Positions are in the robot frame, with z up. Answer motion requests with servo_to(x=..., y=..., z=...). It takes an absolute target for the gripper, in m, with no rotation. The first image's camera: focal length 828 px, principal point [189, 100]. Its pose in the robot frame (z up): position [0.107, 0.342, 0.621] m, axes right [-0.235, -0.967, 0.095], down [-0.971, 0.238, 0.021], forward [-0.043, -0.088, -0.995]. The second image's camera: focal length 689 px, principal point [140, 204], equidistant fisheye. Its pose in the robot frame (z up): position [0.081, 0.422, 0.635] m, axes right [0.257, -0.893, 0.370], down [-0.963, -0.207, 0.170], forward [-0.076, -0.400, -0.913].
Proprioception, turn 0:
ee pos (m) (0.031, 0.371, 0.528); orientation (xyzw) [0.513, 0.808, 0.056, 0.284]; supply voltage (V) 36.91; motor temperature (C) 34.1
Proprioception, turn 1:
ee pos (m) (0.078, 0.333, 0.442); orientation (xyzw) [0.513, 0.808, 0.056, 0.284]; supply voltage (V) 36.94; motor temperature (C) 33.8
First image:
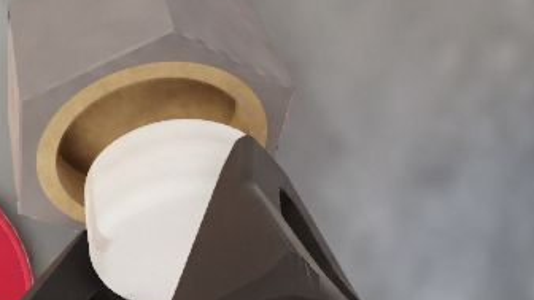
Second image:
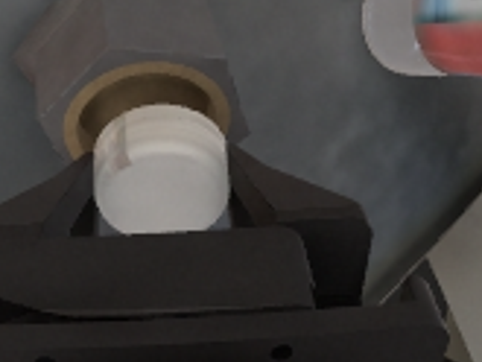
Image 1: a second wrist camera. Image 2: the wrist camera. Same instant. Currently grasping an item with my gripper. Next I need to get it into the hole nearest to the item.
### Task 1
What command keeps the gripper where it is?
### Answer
servo_to(x=0.078, y=0.333, z=0.442)
